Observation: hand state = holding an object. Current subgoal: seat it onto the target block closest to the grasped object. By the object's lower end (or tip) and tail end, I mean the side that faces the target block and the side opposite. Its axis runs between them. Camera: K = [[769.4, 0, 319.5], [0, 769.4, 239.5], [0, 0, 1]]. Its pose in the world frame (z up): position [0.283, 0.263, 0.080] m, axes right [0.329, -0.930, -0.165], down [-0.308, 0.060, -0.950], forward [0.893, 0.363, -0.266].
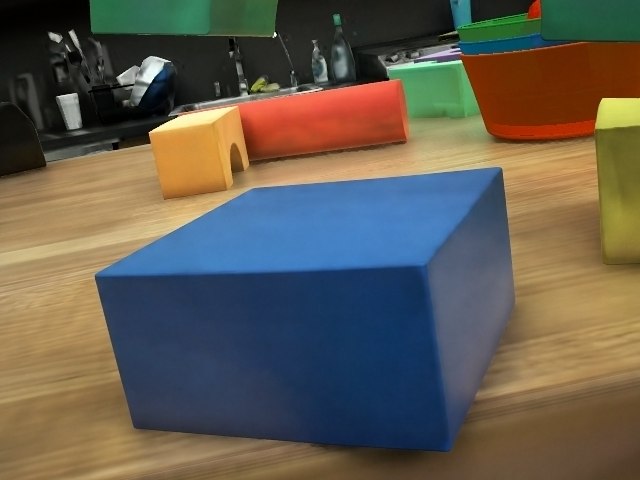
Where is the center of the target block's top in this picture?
(316, 215)
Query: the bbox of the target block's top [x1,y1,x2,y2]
[87, 166, 506, 275]
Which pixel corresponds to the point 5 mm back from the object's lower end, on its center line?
(384, 17)
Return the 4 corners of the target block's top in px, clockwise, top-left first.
(87, 275), (252, 186), (506, 166), (428, 266)
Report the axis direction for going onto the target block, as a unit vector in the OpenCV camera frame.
[0.17, 0.95, 0.27]
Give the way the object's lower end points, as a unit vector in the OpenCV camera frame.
[-0.02, 0.97, 0.25]
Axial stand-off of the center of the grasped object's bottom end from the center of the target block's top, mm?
36.7 mm
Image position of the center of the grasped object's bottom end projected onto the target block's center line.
(288, 58)
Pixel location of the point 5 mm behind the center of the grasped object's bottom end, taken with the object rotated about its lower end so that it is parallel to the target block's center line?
(381, 17)
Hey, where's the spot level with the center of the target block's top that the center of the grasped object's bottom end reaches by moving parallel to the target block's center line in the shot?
(404, 181)
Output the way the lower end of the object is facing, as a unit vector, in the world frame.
[-0.08, 0.17, -0.98]
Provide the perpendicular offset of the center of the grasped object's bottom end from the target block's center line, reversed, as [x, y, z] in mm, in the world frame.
[-27.9, 14.7, 0.0]
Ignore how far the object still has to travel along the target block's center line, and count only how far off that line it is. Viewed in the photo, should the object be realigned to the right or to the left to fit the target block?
Left
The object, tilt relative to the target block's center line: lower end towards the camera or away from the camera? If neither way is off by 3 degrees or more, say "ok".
ok
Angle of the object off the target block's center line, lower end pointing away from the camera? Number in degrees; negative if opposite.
-1.1
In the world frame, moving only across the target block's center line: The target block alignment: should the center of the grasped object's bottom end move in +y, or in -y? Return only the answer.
+y
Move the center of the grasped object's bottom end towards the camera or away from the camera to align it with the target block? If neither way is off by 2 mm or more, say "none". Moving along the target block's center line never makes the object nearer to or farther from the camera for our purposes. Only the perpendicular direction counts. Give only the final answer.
Towards
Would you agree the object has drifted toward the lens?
No
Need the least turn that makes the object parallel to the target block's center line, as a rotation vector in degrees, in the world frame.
[-10, -4, 0]
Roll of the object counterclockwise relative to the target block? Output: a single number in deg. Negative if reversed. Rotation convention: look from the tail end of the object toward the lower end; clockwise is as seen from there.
0.0
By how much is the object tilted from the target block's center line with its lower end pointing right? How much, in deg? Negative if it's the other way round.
-10.4
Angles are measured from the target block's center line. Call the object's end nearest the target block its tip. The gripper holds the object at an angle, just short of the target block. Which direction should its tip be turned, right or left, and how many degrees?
Right, 10.4 degrees
